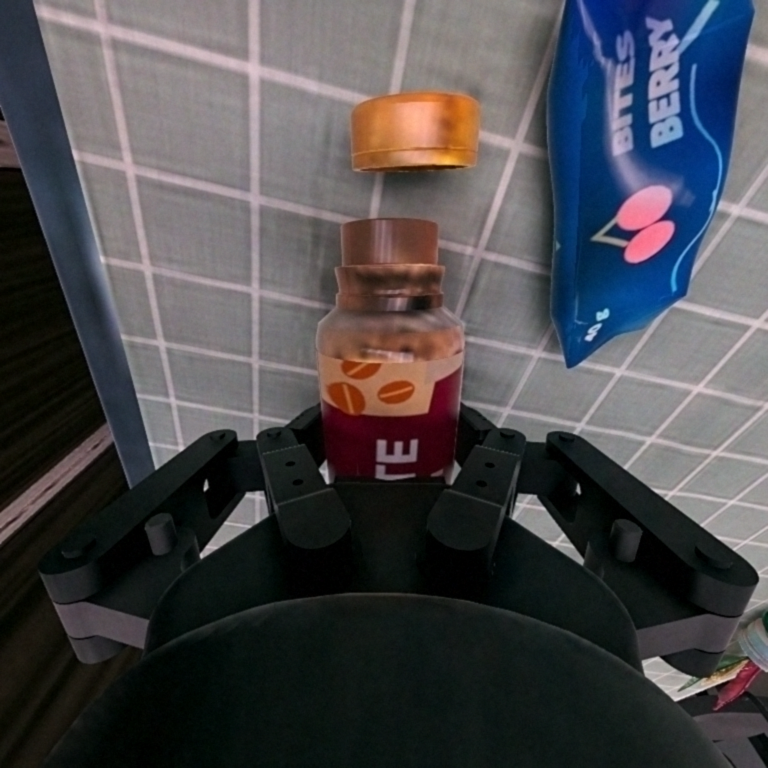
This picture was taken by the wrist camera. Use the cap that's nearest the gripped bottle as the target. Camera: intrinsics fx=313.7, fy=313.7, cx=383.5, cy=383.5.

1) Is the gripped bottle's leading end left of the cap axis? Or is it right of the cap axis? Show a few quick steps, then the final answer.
Leading end at [389, 226], cap at [413, 168]
Gap along the axis ≈ 15.8 mm
Pushed straight in, it lands at [388, 169]
Its miss has a component of 24.7 px left
Scale that way ≈ 3.22 px/mm
Offset = 24.7 / 3.22 = 7.7 mm
Answer: Left

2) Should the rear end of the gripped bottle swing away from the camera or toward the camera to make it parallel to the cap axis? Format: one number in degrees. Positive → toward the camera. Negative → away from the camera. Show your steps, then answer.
If it were straight, the gripped bottle would be seen about 95° from end-on
It's seen about 82° from end-on
Its rear end leans 95 - 82 = 13° toward the camera, so its leading end points away from the camera
Answer: -13
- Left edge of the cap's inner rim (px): [359, 170]
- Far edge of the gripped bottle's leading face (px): [390, 232]
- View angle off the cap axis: 88°
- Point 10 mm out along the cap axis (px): [412, 205]
